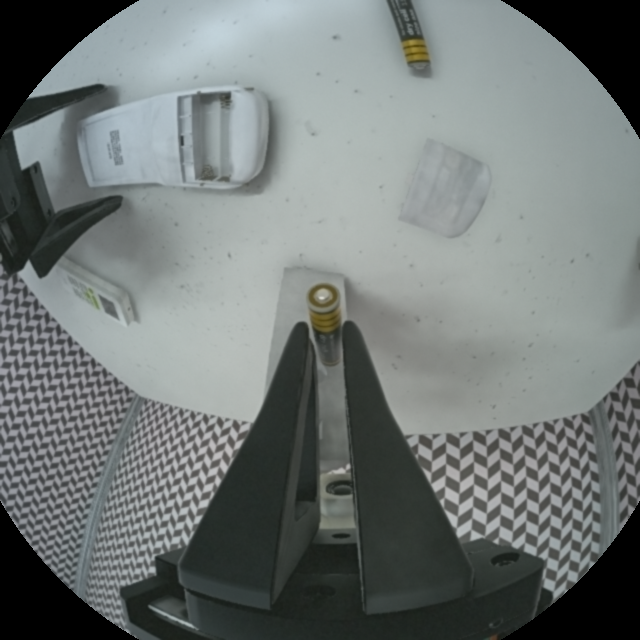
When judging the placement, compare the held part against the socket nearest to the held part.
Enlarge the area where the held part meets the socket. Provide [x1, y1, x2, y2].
[270, 270, 410, 410]
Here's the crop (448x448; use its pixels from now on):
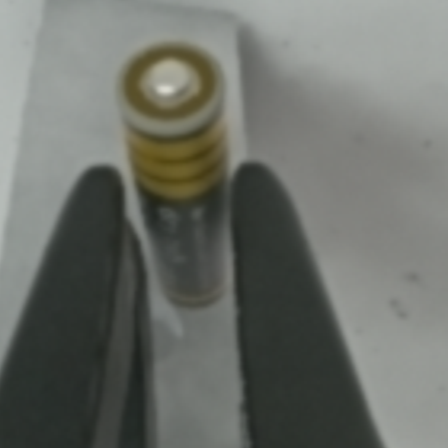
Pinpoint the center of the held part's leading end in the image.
(195, 277)
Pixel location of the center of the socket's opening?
(138, 326)
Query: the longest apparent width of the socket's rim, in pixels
87
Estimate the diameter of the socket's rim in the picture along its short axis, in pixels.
76
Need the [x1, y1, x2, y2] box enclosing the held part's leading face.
[157, 244, 232, 312]
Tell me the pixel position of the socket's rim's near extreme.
(126, 364)
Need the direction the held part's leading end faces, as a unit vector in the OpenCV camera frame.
[0.09, 0.53, 0.84]
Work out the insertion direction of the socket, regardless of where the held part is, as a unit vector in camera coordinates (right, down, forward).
[-0.14, 0.63, 0.76]
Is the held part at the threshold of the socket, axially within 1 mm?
no
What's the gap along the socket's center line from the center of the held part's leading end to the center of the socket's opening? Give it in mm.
8.6 mm
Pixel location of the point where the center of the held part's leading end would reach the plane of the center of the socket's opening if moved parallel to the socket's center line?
(184, 308)
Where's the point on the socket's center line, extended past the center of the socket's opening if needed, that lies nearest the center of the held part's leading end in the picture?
(145, 296)
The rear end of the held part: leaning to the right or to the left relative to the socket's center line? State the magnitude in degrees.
11 degrees left
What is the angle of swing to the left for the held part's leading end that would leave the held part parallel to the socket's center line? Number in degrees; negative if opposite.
11
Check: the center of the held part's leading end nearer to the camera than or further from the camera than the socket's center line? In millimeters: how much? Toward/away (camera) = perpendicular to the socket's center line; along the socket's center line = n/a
4.9 mm further
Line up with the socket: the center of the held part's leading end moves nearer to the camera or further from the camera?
nearer
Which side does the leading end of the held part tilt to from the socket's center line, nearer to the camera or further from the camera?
further
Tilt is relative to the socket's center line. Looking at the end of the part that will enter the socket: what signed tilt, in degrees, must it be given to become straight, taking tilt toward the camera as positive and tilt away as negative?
11°
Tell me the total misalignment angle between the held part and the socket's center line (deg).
15
